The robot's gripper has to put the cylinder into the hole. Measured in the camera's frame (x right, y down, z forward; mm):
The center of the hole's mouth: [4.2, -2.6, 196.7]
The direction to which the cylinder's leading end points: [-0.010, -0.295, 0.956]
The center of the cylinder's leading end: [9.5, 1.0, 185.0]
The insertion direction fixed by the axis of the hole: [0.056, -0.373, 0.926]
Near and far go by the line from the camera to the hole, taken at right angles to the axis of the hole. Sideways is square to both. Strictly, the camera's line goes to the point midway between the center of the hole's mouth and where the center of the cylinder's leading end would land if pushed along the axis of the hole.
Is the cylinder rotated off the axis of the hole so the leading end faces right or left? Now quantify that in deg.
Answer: Left, 3.5°
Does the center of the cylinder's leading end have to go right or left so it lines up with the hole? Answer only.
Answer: Left
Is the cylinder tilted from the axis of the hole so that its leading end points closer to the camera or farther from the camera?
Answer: Farther
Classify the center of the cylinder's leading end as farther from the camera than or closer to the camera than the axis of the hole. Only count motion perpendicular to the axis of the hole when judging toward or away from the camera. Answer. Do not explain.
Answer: Closer
